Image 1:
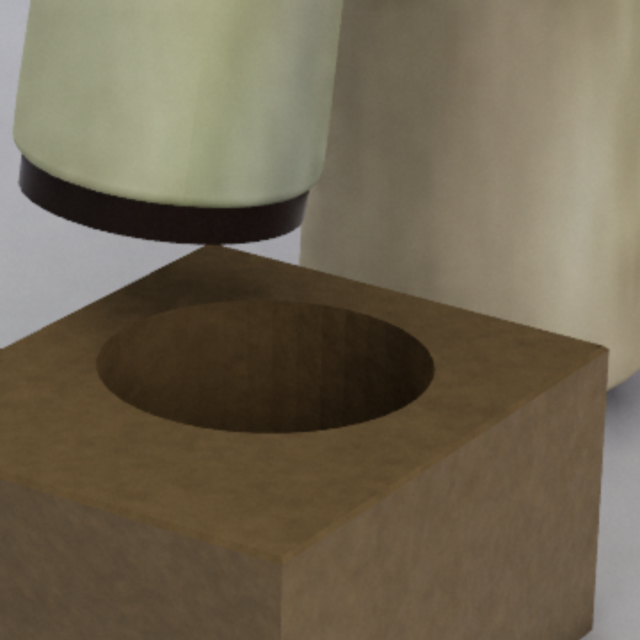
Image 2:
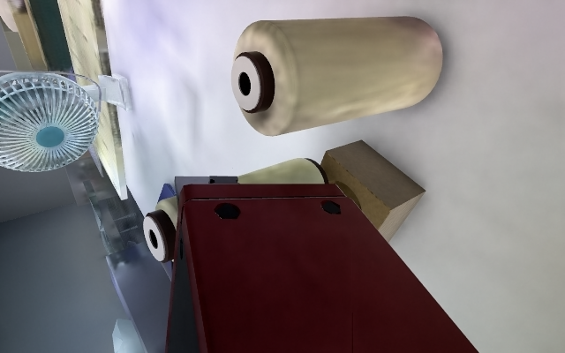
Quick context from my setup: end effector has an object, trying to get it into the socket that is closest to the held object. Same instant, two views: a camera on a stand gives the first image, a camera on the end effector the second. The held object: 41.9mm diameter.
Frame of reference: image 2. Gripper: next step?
Swing the object's rear end 7.0° away from the camera, pivoting on its leading end. Move the object 26 mm down in the image and 3 mm toward the camera. Then push it straight in.
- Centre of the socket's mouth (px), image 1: [266, 363]
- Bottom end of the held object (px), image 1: [162, 196]
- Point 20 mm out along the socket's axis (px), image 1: [268, 222]
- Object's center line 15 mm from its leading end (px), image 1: [175, 90]
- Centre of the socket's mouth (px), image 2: [339, 208]
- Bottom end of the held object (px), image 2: [308, 183]
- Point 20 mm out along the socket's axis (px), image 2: [320, 216]
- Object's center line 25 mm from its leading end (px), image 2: [285, 191]
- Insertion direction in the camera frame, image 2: [0.78, -0.26, 0.57]
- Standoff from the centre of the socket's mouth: 15 mm
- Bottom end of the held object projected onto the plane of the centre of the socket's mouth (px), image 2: [322, 178]
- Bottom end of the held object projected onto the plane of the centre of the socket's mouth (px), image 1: [162, 297]
